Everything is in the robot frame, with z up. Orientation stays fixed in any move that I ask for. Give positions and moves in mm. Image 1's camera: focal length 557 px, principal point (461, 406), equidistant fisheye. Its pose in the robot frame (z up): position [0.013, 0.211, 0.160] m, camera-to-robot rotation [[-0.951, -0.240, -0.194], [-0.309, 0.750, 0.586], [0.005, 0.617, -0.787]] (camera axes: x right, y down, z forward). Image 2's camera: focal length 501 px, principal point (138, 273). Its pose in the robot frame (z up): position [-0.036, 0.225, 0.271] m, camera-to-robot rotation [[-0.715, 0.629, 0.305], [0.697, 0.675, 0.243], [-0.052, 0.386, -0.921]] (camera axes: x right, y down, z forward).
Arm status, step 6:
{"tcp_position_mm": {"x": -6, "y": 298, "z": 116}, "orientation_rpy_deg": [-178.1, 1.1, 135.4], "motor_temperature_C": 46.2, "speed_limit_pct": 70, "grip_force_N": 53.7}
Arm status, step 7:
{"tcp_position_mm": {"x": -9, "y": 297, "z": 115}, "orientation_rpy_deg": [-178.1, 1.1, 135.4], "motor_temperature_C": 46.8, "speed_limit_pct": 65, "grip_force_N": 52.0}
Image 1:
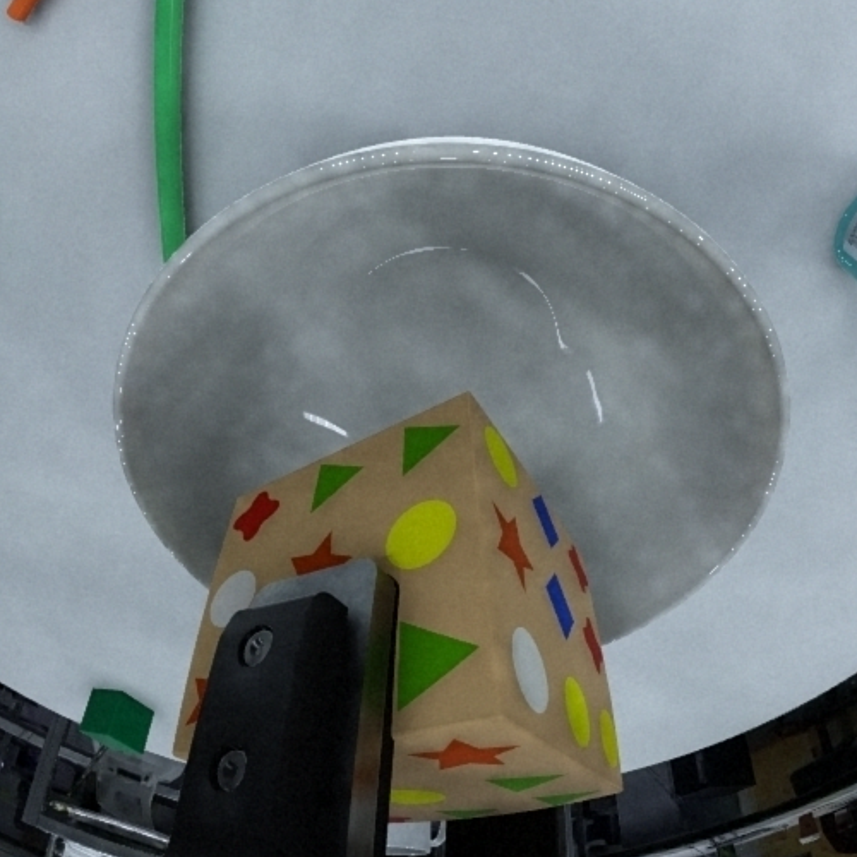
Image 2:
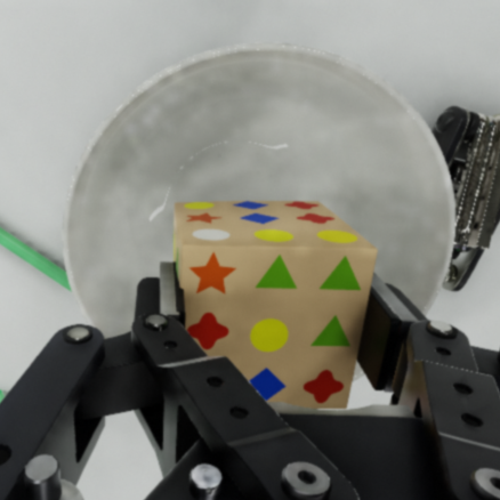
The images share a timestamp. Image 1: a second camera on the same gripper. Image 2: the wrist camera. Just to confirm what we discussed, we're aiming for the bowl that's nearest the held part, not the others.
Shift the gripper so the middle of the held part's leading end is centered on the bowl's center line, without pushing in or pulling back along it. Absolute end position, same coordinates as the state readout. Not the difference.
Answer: {"x": -15, "y": 297, "z": 115}
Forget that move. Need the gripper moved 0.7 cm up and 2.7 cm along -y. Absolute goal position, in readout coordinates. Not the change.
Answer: {"x": -9, "y": 270, "z": 122}
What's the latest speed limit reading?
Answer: 65%
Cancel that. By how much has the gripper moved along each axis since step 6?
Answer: {"x": -3, "y": -1, "z": -1}
